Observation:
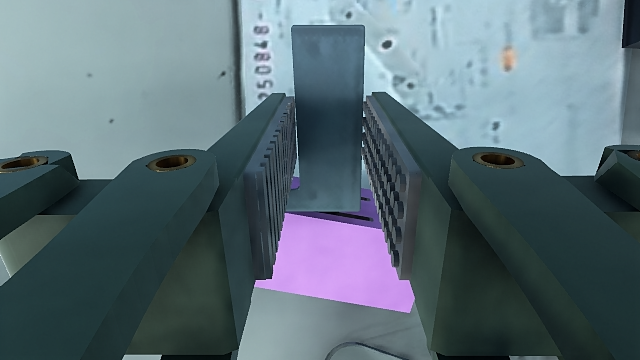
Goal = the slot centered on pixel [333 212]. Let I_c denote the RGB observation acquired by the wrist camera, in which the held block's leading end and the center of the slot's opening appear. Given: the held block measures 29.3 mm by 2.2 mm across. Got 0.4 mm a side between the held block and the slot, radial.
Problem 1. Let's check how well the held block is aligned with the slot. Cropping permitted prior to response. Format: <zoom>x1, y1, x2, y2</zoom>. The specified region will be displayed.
<zoom>170, 0, 520, 350</zoom>
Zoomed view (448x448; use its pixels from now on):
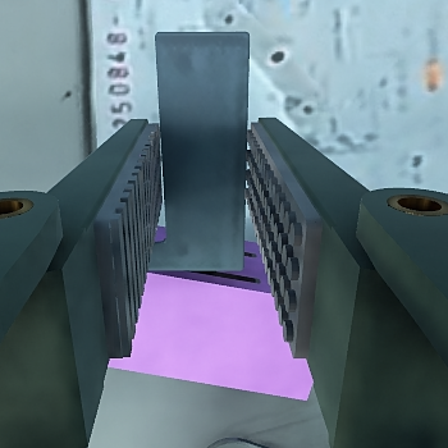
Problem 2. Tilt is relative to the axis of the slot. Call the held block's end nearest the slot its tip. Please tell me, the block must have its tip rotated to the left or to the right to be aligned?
To the left.
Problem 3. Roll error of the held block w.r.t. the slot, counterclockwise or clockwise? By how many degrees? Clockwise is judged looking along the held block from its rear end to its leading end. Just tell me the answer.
Counterclockwise, 3 degrees
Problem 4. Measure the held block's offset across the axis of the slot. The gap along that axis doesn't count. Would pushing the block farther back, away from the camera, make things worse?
No
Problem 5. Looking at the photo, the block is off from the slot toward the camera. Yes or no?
Yes
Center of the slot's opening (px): [208, 272]
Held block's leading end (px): [194, 270]
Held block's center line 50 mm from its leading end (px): [199, 95]
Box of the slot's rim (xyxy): [161, 262, 255, 283]
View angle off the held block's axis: 62 degrees
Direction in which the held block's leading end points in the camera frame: [-0.02, 0.92, 0.40]
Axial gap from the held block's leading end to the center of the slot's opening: 4.1 mm
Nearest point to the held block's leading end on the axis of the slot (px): [210, 261]
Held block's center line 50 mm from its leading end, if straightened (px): [226, 99]
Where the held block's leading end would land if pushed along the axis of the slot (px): [192, 282]
